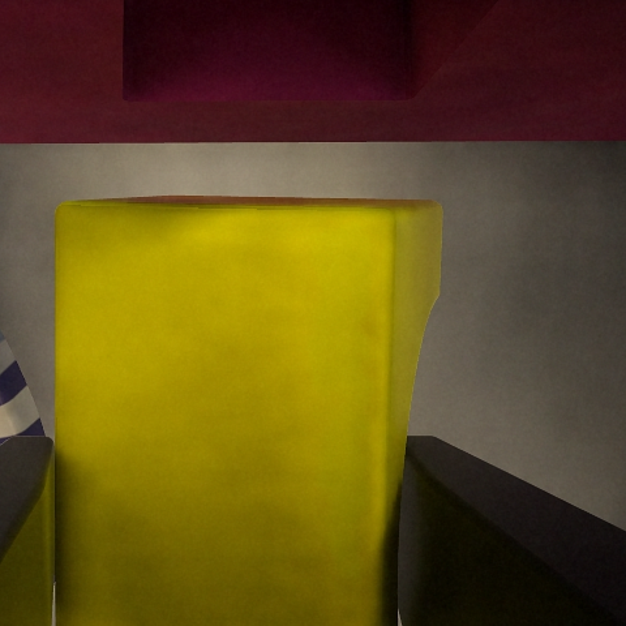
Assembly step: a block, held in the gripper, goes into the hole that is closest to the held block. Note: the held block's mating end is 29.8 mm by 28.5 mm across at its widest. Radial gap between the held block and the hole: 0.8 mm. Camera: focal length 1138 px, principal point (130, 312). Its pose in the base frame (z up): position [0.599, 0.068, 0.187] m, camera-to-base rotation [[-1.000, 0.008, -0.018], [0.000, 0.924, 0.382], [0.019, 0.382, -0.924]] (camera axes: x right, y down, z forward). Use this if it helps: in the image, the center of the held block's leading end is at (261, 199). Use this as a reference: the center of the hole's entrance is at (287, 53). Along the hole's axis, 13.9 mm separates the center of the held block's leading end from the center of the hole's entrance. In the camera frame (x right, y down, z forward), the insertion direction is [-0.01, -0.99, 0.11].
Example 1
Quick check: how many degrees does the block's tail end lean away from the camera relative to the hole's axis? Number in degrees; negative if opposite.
+14
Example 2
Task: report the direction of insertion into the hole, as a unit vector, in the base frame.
[0.00, -0.88, -0.48]
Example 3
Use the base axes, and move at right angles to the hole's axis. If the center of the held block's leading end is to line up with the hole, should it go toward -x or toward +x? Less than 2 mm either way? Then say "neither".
-x
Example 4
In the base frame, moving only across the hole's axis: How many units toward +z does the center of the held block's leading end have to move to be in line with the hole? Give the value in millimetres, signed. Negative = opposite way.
+0.4
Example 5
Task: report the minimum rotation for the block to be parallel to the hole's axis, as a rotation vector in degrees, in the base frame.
[14, 0, 1]
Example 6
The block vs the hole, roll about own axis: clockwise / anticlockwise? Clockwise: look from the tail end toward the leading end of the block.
Anticlockwise
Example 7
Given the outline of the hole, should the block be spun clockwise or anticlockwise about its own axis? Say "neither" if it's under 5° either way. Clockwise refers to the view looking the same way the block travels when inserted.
Clockwise
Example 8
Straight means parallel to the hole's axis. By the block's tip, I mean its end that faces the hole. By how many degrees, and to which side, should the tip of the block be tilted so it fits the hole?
3° to the left
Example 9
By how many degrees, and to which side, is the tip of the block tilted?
3° to the right
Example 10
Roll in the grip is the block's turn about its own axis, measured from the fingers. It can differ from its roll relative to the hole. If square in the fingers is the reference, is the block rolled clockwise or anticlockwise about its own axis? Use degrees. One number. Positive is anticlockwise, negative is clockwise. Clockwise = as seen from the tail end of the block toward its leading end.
+23
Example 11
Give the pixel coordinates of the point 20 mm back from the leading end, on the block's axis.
(256, 410)
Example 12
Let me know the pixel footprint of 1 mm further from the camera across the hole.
3.6
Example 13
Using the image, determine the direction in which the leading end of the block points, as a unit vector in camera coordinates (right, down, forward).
[0.01, -0.99, -0.13]
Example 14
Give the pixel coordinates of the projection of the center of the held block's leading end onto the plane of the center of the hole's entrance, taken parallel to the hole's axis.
(257, 55)
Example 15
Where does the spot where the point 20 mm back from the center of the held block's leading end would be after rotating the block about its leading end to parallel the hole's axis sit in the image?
(266, 415)
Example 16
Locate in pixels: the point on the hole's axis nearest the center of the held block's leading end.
(291, 198)
